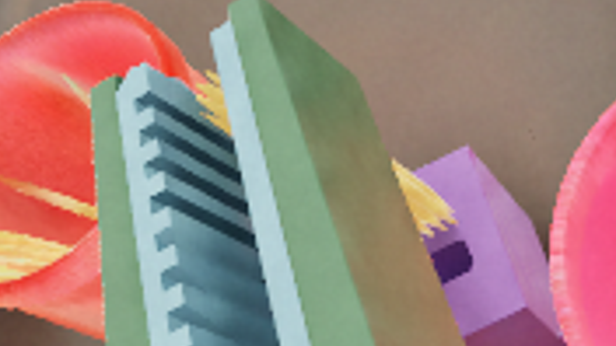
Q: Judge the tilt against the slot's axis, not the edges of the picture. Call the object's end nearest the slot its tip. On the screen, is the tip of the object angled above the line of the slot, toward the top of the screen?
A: Yes
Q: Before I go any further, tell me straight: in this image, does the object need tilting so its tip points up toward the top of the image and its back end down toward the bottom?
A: No
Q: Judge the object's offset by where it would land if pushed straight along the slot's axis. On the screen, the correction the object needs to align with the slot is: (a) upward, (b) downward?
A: (b) downward
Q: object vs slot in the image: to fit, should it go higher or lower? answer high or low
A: low
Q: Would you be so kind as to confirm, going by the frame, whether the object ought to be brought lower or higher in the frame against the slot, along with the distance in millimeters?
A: Lower, 4.8 mm
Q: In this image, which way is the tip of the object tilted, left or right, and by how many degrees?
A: Right, 3 degrees
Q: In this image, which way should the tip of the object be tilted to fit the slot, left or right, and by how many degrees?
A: Left, 3 degrees
